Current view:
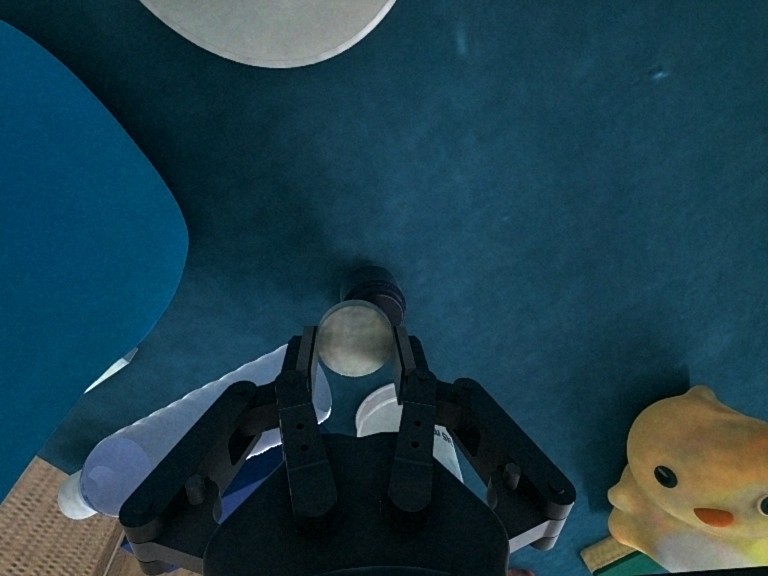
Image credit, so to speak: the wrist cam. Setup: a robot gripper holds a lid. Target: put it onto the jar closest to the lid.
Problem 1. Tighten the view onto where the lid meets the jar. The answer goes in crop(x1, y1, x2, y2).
crop(250, 250, 450, 450)
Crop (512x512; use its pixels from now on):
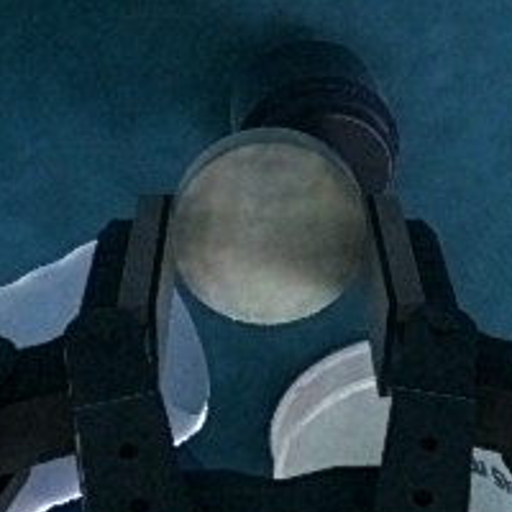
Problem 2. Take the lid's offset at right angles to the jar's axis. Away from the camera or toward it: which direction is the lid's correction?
Away from the camera.
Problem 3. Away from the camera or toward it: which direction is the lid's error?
Toward the camera.
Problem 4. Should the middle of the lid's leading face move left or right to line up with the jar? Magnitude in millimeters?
right, 14.1 mm
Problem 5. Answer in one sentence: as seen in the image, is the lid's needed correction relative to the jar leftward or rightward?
Its needed correction is rightward.
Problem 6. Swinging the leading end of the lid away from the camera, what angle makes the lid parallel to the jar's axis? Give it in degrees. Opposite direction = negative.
-12
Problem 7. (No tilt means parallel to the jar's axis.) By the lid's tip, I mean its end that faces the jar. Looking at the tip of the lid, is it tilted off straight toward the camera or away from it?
Away
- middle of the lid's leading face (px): [268, 216]
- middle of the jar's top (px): [325, 175]
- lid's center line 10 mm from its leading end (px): [269, 235]
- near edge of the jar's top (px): [312, 112]
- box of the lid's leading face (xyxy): [173, 126, 362, 301]
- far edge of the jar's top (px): [337, 234]
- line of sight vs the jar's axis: 33 degrees
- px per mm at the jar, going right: 4.3
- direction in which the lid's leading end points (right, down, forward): [-0.09, -0.27, 0.96]
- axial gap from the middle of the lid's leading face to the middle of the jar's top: 18.8 mm
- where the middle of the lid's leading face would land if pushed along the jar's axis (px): [261, 169]
